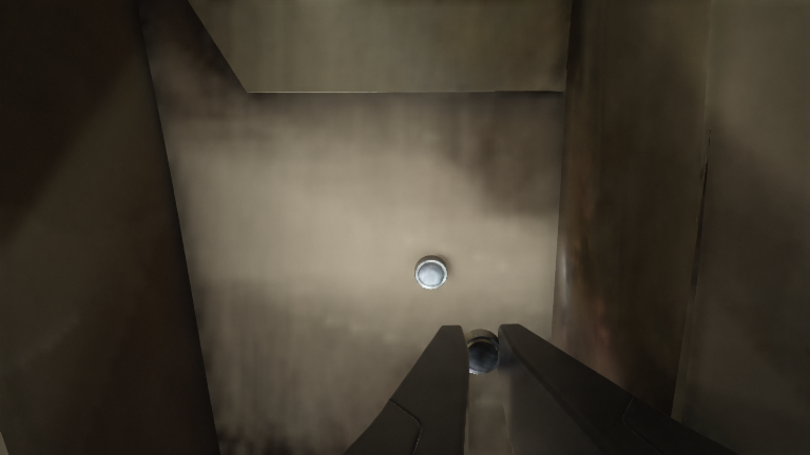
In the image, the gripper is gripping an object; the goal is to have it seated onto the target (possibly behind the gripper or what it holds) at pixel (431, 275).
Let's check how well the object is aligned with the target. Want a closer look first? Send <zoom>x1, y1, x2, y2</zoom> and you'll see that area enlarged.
<zoom>370, 220, 550, 400</zoom>
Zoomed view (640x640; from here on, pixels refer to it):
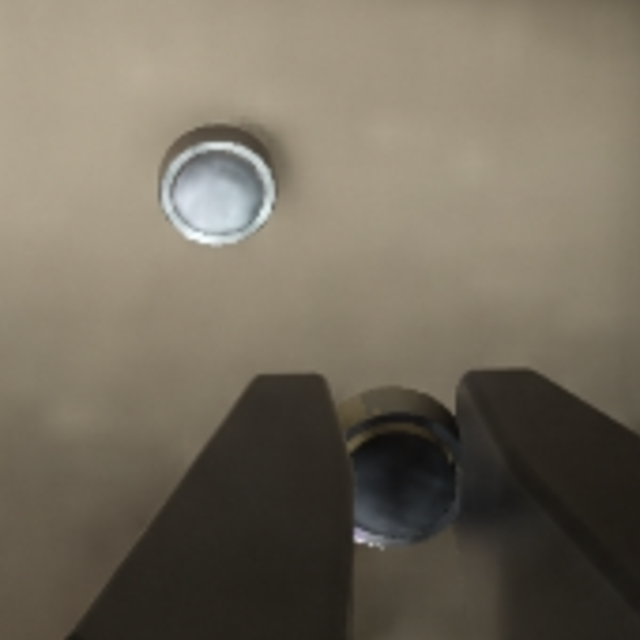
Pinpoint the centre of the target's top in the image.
(217, 196)
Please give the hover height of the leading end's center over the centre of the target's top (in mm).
34.2
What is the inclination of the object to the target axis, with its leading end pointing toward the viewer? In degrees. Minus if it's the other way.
-4
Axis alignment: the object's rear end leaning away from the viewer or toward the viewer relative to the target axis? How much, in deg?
4° toward
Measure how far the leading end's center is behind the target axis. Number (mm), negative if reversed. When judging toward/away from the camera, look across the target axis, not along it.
+1.6
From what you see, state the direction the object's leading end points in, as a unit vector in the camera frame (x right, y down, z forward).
[0.01, -0.26, 0.97]
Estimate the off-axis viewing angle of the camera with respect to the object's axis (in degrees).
29
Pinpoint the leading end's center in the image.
(388, 454)
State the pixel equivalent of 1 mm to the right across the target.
13.7
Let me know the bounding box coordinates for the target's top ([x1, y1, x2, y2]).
[159, 142, 276, 249]
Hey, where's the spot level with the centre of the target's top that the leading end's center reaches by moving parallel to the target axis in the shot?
(342, 204)
